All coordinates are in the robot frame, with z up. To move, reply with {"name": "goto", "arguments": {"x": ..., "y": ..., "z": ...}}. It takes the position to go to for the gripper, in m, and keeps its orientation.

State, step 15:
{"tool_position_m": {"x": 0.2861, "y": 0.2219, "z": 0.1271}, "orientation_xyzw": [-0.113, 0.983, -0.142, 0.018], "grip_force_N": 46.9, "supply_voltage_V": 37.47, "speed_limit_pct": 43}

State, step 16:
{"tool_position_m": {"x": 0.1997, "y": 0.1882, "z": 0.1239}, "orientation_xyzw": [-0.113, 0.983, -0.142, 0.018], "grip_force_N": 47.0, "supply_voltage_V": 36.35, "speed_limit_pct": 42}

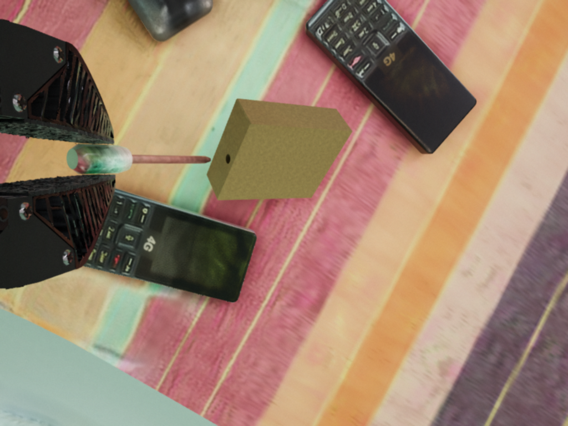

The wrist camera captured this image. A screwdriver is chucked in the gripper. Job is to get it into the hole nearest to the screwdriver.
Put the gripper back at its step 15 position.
{"name": "goto", "arguments": {"x": 0.2861, "y": 0.2219, "z": 0.1271}}
